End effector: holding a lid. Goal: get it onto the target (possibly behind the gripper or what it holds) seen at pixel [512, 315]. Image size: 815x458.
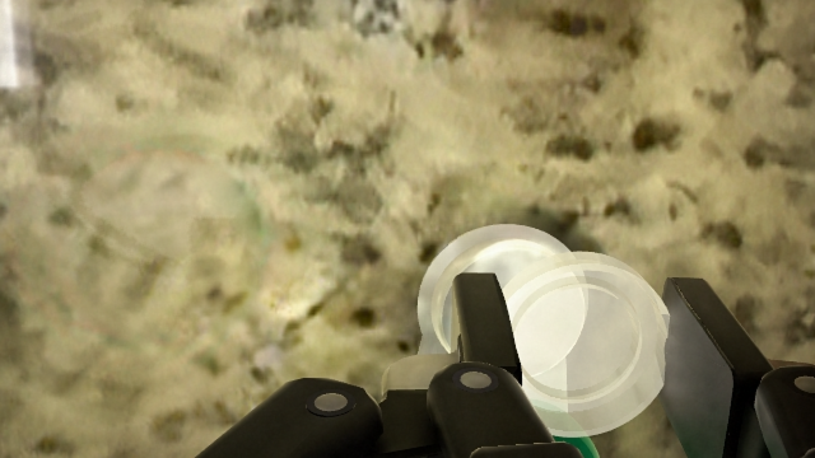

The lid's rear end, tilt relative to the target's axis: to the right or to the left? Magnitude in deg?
5° left

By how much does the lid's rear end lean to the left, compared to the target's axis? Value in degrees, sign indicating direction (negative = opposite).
5

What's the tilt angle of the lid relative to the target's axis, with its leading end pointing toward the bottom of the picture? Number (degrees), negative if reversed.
-9

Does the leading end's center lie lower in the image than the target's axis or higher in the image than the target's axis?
Lower

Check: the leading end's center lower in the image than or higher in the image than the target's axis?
Lower
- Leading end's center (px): (572, 334)
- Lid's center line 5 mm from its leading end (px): (578, 347)
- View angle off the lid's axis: 28°
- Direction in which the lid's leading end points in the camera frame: [-0.03, -0.33, 0.94]
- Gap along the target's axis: 6 mm
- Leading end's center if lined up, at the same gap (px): (520, 325)
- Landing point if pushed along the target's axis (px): (563, 325)
